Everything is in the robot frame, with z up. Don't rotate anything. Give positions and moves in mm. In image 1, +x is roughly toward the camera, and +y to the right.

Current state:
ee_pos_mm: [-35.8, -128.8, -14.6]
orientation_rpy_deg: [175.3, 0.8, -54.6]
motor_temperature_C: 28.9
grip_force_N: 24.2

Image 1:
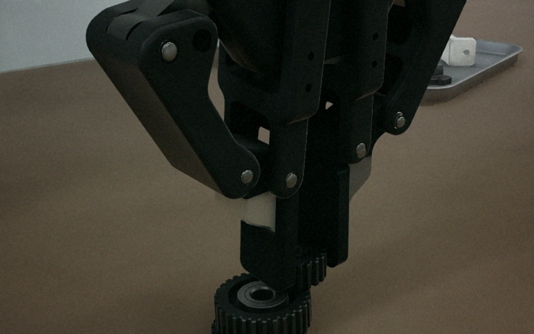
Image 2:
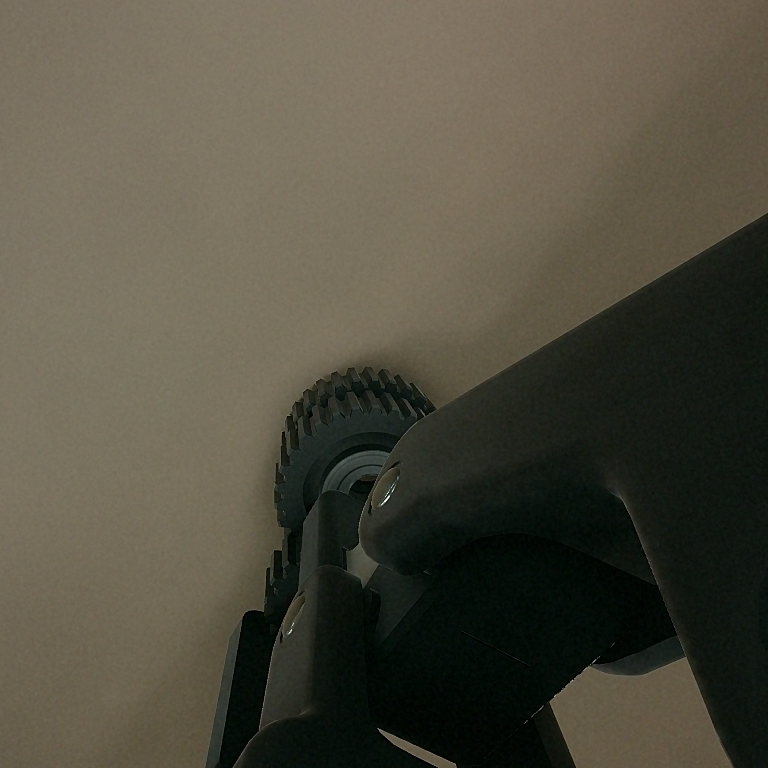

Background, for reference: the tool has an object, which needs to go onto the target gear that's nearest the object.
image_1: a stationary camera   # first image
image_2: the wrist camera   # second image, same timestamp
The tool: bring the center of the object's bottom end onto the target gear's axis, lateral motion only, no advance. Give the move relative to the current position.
[10.0, -12.4, 0.0]
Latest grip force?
24.2 N
